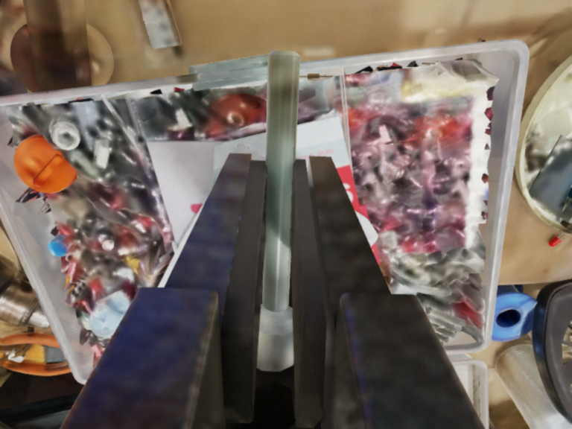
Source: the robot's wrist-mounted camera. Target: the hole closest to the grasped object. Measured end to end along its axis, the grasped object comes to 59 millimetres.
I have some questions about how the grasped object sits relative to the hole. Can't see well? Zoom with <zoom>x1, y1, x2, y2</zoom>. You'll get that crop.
<zoom>100, 119, 410, 429</zoom>
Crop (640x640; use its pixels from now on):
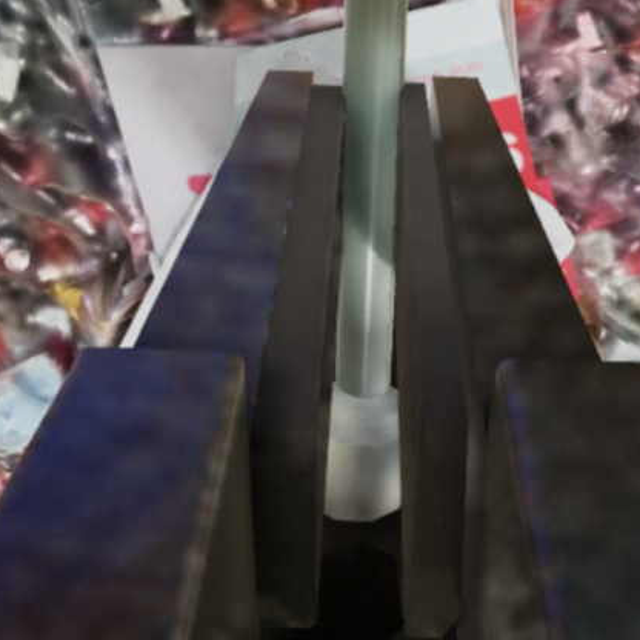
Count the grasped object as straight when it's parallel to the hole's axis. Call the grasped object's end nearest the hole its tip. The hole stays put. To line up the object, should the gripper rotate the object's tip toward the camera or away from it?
Rotate the tip 4° away from the camera.
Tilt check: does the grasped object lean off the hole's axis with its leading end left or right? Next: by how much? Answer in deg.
Left, 9°
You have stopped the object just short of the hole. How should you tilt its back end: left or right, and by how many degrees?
Left, 9°
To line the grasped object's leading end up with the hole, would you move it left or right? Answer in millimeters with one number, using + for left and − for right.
3.0
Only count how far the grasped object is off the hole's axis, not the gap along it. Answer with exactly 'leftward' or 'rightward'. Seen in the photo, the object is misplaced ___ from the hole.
rightward
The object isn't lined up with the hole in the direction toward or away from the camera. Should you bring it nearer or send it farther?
Nearer
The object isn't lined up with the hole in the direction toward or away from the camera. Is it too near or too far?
Too far
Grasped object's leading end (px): (353, 496)
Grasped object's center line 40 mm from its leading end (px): (379, 102)
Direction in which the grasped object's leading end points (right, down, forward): [-0.07, 0.94, 0.34]
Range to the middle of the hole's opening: 8.8 cm
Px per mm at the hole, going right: 10.6
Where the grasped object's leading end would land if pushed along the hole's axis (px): (359, 540)
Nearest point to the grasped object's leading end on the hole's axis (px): (330, 553)
